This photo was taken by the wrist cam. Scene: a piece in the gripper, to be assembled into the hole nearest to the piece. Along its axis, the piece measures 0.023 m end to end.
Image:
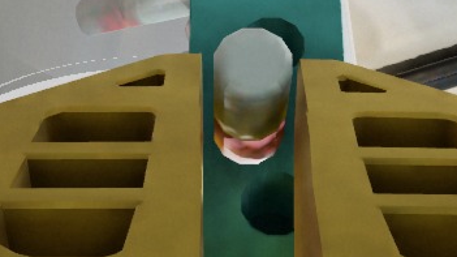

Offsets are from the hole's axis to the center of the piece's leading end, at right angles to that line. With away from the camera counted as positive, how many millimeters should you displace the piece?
-4.2 mm

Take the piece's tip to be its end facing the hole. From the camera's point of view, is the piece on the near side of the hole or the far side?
The far side.

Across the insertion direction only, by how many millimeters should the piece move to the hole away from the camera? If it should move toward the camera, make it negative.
-4.2 mm

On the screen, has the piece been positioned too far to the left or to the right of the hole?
It has been positioned too far to the left.

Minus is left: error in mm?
-4.1 mm

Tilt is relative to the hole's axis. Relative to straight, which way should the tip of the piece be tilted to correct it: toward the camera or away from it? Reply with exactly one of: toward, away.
toward

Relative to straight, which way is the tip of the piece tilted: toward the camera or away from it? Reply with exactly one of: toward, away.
away
